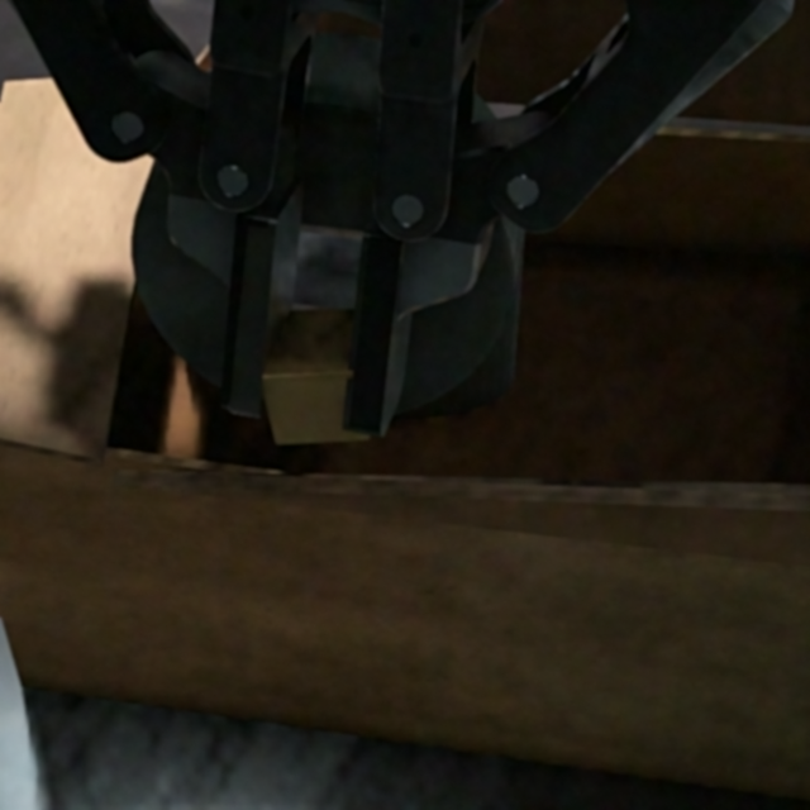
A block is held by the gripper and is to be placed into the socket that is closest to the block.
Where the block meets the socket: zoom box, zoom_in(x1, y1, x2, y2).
zoom_in(160, 180, 470, 490)
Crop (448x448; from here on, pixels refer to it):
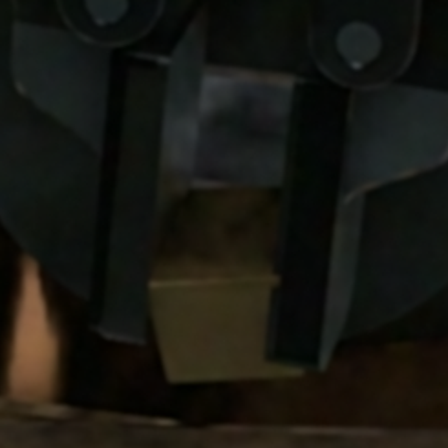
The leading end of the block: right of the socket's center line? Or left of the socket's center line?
right
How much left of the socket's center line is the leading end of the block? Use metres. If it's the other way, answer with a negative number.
-0.0059
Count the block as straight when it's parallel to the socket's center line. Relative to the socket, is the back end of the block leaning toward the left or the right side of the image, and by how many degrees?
Toward the left side, 6 degrees
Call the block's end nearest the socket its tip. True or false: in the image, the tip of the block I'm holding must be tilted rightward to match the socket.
False
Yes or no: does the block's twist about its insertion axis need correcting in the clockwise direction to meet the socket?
Yes
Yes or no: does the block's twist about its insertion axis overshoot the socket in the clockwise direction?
No
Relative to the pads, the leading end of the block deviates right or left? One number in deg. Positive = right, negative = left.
2
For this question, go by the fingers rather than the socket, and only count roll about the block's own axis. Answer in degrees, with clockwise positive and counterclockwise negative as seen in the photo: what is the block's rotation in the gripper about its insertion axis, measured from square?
-14°
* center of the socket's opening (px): (233, 132)
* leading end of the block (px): (257, 235)
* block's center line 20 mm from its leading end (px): (214, 332)
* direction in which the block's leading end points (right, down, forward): [0.23, -0.59, 0.77]
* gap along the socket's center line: 0.0206 m
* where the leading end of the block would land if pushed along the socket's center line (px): (280, 138)
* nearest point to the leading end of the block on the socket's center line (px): (208, 228)
